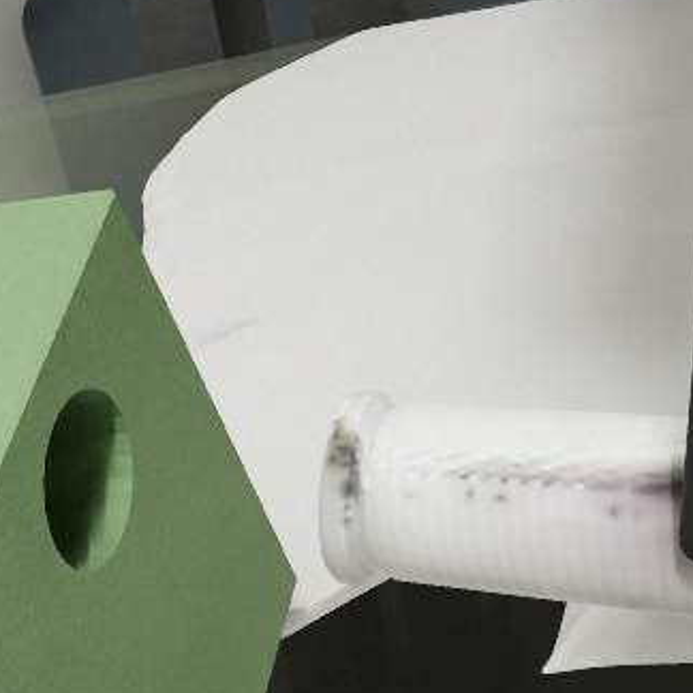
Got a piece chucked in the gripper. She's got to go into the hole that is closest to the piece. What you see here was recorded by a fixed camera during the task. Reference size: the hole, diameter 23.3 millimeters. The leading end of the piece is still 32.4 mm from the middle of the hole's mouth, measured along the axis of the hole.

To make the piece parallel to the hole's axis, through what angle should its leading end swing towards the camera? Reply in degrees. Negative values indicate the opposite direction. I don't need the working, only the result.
-2.1
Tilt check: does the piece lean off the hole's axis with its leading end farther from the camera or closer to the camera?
closer
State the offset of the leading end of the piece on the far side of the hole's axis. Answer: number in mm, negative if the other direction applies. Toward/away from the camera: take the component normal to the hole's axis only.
-0.5
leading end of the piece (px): (345, 487)
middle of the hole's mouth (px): (90, 480)
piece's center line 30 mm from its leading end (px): (656, 511)
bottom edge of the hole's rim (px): (87, 572)
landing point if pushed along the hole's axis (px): (89, 480)
